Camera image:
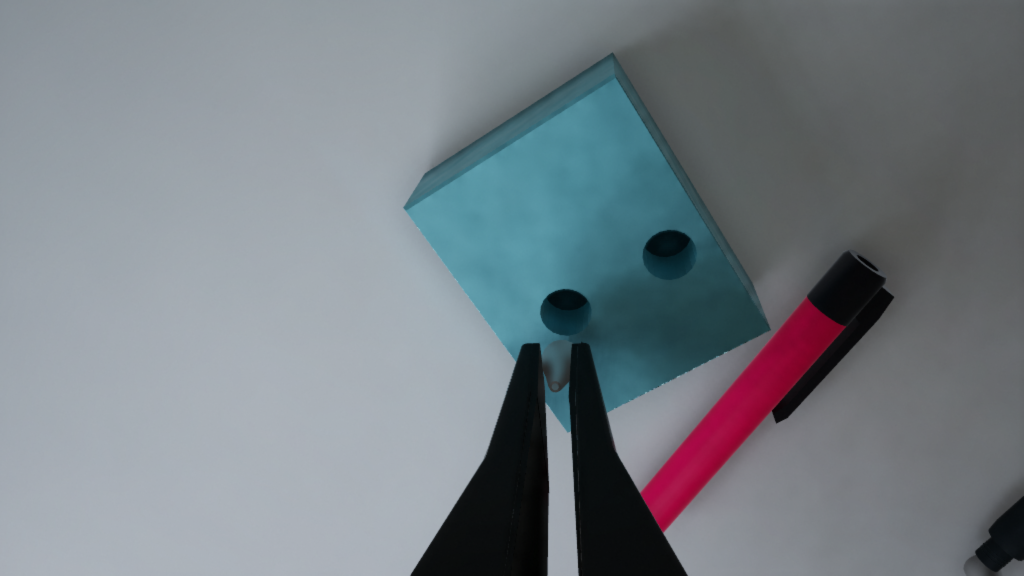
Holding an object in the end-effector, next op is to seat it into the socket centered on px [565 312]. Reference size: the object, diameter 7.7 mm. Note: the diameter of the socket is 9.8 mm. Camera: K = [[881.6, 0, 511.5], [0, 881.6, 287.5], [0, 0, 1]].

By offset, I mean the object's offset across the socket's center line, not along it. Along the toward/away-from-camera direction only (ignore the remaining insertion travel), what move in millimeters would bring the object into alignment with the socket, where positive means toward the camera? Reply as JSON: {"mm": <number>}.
{"mm": 8.0}
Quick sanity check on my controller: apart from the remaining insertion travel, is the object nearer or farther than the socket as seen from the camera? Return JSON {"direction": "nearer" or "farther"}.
{"direction": "farther"}
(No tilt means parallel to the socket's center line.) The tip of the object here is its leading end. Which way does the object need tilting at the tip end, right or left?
Left
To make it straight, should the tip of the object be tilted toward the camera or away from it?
The tip should be tilted 15° toward the camera.
